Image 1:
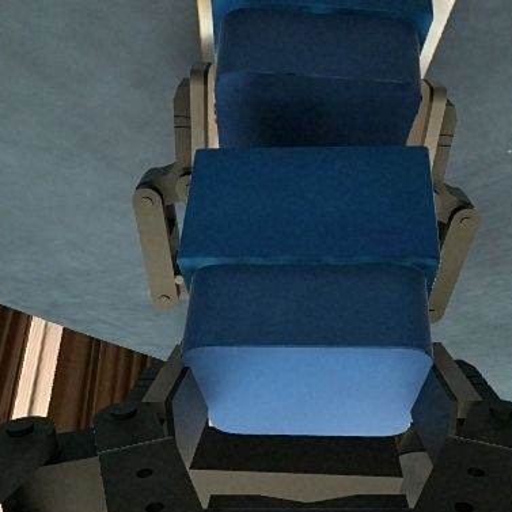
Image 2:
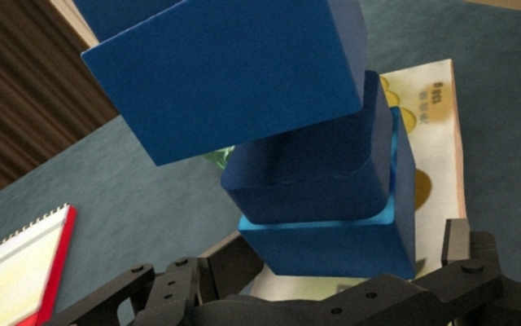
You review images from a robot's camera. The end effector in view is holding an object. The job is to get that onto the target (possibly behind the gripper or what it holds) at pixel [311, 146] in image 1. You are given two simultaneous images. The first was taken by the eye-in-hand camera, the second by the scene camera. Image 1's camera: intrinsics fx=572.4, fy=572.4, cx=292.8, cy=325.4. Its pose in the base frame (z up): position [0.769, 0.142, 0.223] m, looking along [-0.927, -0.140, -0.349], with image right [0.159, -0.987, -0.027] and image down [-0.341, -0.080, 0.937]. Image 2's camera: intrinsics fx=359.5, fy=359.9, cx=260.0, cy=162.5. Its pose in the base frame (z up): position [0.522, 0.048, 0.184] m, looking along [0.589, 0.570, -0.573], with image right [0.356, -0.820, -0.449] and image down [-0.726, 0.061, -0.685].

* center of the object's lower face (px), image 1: (312, 224)
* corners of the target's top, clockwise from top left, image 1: (210, 67), (430, 82), (384, 202), (222, 193)
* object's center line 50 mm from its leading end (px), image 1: (308, 366)
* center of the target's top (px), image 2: (299, 126)
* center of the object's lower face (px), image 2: (271, 92)
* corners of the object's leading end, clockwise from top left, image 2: (223, 82), (367, 29), (362, 111), (154, 167)
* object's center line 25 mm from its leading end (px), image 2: (238, 20)
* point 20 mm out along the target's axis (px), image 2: (277, 85)
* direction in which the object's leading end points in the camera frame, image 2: [0.41, 0.79, 0.45]
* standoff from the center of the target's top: 23 mm
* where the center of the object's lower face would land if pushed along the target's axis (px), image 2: (297, 141)
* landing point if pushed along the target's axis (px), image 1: (313, 163)

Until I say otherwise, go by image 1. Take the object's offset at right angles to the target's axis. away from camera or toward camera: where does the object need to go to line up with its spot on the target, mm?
toward camera, 9 mm

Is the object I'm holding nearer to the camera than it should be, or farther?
It's farther than it should be.

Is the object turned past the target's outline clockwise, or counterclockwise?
counterclockwise

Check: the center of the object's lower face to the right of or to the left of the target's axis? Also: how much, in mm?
right, 1 mm

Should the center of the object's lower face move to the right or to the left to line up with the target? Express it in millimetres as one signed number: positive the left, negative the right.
1

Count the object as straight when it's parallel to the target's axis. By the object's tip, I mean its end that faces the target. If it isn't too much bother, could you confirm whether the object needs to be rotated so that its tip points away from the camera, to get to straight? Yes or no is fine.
No

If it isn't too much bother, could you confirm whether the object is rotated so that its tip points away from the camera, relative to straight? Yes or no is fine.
Yes

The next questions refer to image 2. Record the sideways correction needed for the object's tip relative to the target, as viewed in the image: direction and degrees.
Right, 4°

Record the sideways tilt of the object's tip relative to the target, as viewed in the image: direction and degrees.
Left, 4°
